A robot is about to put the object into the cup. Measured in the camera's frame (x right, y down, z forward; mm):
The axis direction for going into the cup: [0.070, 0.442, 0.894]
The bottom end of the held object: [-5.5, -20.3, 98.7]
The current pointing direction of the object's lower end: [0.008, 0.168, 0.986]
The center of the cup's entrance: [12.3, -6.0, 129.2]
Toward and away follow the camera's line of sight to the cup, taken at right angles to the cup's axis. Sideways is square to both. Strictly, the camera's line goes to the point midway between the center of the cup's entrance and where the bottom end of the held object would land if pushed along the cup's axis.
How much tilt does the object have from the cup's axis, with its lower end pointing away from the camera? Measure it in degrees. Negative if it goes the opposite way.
17

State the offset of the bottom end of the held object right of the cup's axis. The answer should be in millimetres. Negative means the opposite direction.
-15

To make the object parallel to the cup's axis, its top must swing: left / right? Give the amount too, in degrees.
Left, 2°
